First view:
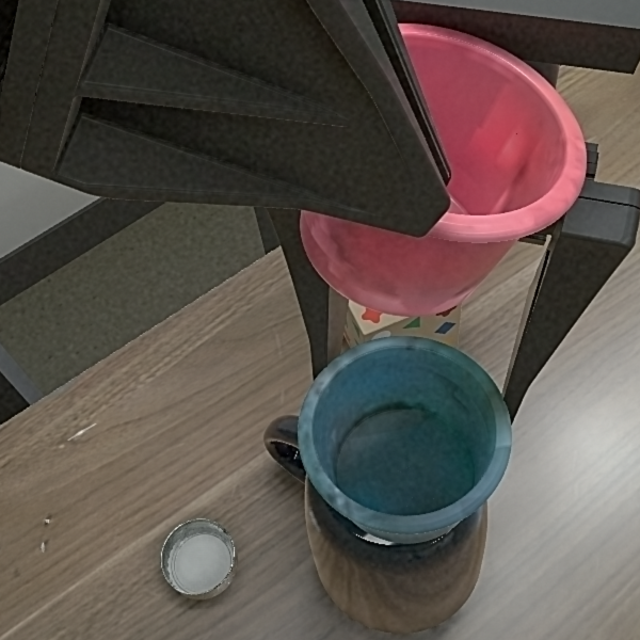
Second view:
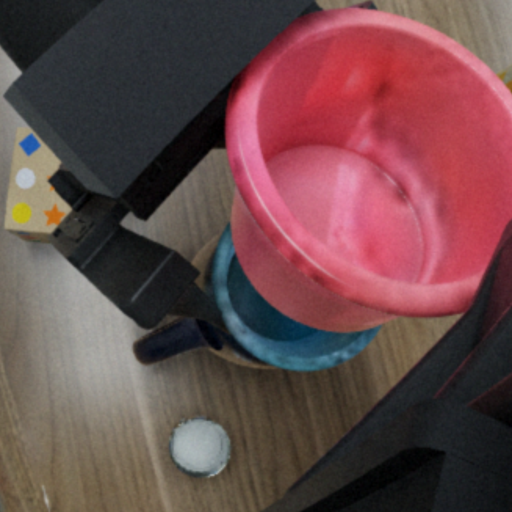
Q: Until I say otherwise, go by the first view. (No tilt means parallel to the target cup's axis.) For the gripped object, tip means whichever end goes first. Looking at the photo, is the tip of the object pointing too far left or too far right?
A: It's pointing too far left.
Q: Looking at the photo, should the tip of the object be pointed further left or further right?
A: It should be pointed further right.
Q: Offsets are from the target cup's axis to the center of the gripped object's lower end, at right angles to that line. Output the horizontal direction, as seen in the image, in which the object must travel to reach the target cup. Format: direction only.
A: right
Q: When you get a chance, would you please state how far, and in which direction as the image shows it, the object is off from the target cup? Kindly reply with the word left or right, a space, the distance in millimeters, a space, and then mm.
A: left 1.6 mm
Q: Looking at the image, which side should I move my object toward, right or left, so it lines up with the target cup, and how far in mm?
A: Right, 1.6 mm
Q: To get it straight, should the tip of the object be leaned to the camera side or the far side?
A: Lean it 4° to the far side.
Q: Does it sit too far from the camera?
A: Yes.
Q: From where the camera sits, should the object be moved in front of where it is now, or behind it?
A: in front
